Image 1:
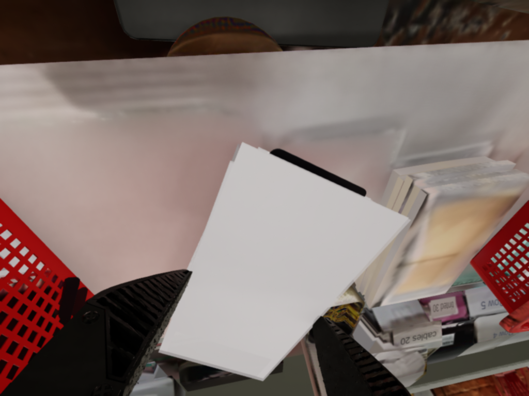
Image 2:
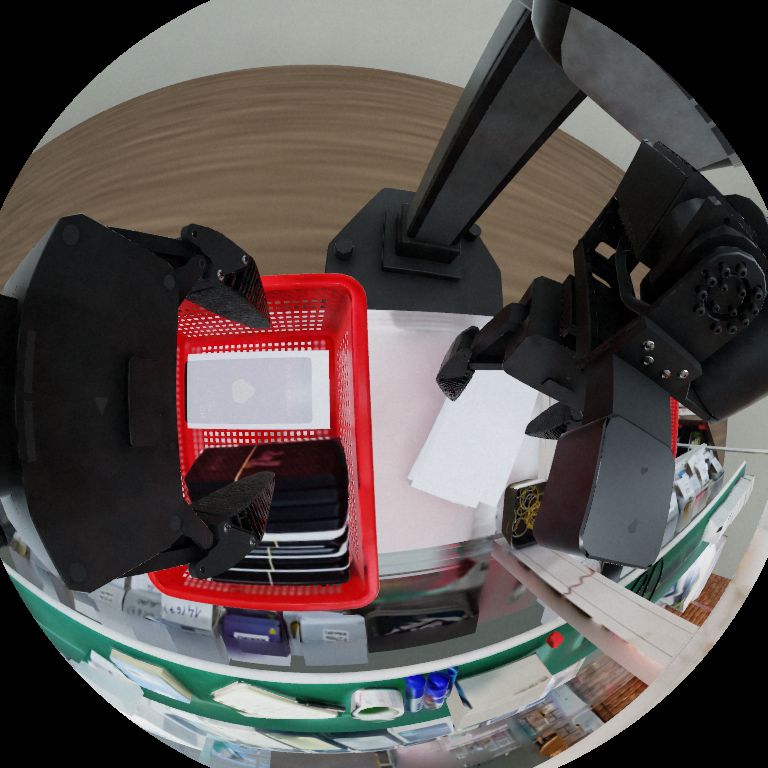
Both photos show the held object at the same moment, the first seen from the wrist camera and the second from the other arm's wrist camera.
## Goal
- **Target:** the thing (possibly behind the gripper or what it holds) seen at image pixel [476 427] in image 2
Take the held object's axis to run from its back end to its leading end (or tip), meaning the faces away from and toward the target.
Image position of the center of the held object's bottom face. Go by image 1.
[256, 298]
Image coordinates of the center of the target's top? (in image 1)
[248, 276]
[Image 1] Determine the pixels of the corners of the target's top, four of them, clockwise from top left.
[229, 161], [361, 203], [257, 331], [167, 329]
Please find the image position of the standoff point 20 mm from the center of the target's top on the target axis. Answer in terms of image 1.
[251, 301]
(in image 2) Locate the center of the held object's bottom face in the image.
[491, 414]
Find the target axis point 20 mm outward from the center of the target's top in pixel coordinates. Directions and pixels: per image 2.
[485, 428]
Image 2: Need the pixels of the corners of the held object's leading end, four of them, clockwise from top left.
[480, 327], [546, 359], [495, 507], [419, 476]
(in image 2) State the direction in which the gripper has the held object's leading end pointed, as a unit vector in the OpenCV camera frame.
[0.02, 0.21, 0.98]
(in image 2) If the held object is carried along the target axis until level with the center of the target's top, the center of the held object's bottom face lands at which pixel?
[479, 413]
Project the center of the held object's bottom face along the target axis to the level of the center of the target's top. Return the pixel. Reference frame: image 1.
[251, 263]
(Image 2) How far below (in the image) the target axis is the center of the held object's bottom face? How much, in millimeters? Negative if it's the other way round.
-16
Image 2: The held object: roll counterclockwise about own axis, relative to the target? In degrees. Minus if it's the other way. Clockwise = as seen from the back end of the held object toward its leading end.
-1
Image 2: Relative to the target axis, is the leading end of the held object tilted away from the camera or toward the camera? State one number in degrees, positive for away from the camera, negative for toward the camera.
12
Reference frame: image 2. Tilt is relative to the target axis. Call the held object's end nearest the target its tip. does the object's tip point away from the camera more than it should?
yes
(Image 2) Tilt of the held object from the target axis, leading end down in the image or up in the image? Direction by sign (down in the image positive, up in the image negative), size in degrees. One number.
8
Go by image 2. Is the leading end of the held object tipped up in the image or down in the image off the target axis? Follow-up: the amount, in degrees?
8° down
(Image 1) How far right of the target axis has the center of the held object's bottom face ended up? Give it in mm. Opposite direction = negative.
3
